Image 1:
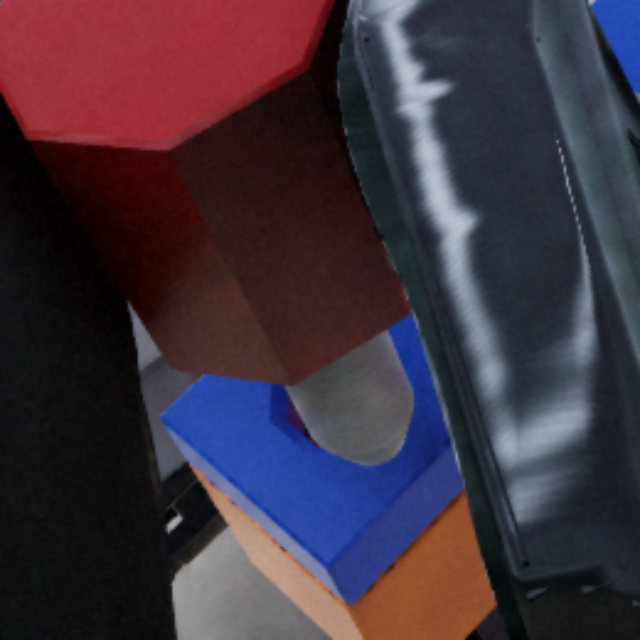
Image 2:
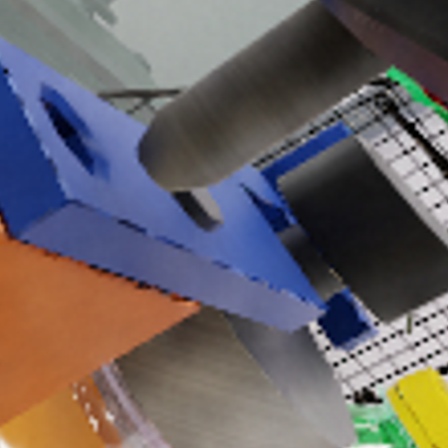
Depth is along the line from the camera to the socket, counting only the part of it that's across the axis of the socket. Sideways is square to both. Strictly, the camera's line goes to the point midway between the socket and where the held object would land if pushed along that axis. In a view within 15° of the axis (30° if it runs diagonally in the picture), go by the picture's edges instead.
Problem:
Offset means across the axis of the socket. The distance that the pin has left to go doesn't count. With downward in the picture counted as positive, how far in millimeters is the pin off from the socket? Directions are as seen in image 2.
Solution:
+6.0 mm
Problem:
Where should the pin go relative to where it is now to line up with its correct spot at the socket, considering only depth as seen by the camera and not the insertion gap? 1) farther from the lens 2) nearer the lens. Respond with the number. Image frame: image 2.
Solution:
1
